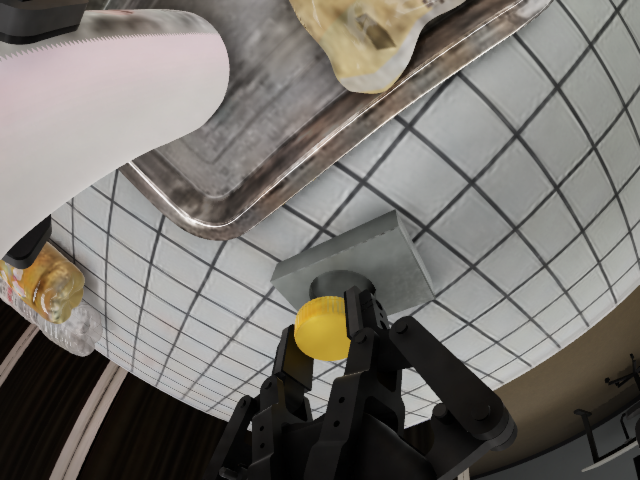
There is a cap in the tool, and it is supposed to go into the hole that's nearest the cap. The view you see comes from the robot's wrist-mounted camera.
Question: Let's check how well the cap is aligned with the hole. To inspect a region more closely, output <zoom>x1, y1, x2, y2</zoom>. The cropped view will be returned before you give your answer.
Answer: <zoom>260, 210, 400, 350</zoom>
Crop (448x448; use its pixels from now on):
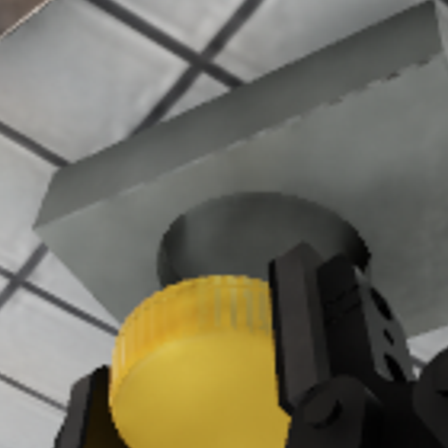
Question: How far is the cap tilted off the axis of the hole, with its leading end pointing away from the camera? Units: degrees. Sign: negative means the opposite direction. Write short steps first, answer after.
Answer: If it were straight, the cap would be seen about 51° from end-on
It's seen about 42° from end-on
Its back end leans 51 - 42 = 9° nearer to the camera, so its leading end points further from the camera
=> 9
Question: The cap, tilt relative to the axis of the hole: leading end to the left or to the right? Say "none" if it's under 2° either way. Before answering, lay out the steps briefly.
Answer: Leading end at [223, 361]
10 mm back along its center line: [223, 400]
If it were straight, that would be at [217, 405]
The difference has a component of 5.9 px to the right
At about 5.82 px/mm, that's 5.9 / 5.82 = 1.0 mm
Its back end leans asin(1.0 / 10) = 6° that way, so its leading end points to the left
=> Left
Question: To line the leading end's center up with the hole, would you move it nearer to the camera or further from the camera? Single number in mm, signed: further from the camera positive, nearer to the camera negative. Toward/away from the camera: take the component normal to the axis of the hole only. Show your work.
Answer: Leading end at [223, 361], hole at [263, 274]
Gap along the axis ≈ 19.1 mm
Pushed straight in, it lands at [233, 286]
Its miss has a component of 15.0 px further from the camera
Scale that way ≈ 3.6 px/mm
Offset = 15.0 / 3.6 = 4.2 mm
=> -4.2
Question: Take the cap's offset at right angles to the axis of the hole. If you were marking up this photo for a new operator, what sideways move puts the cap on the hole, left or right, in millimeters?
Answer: Right, 5.5 mm
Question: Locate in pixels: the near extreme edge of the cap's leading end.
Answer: [230, 274]
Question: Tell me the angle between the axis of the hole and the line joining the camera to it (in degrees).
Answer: 45°
